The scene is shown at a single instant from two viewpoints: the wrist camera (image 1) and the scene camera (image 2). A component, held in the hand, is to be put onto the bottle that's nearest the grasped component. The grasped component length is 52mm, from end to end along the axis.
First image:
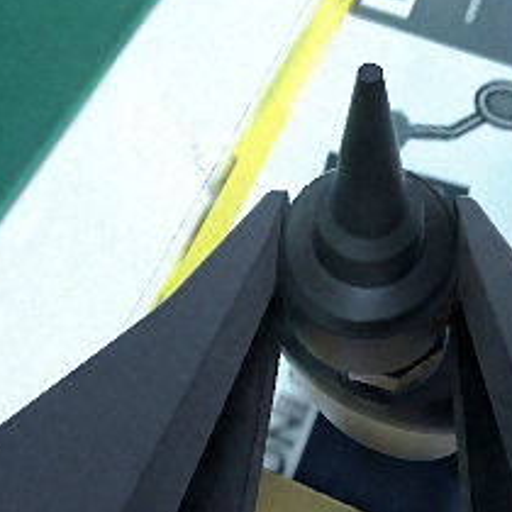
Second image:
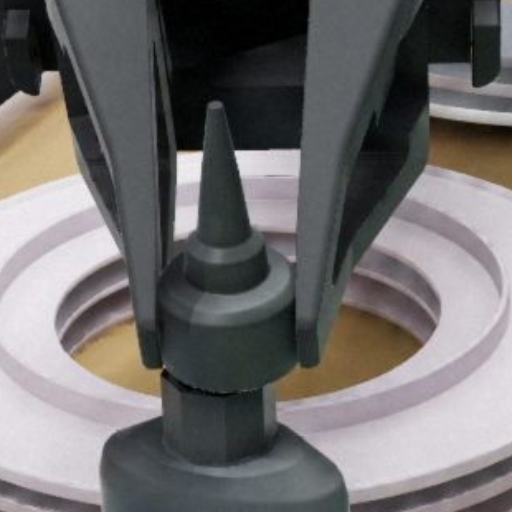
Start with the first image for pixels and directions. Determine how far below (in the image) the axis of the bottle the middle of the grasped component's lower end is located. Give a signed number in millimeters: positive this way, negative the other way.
-1.9
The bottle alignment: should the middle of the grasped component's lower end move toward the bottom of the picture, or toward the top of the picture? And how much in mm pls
down, 1.9 mm
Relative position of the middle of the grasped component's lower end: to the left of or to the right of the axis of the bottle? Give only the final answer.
left
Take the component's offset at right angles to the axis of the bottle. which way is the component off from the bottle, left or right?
left
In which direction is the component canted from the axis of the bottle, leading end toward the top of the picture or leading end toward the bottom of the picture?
down
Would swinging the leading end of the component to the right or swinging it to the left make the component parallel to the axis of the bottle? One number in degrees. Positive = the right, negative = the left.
1
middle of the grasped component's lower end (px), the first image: [369, 285]
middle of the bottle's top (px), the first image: [387, 305]
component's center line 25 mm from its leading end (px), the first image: [369, 205]
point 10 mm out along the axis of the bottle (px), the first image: [388, 289]
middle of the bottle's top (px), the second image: [217, 369]
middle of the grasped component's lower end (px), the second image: [232, 350]
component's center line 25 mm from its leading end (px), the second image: [224, 236]
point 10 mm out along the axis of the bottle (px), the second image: [215, 321]
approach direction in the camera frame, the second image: [0.03, 0.90, 0.43]
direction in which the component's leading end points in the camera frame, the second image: [0.05, 0.83, 0.55]
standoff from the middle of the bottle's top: 5.0 mm
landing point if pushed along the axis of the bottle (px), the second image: [233, 374]
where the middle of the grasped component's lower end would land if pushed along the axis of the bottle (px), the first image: [369, 293]
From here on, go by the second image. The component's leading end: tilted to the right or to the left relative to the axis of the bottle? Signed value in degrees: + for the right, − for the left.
1
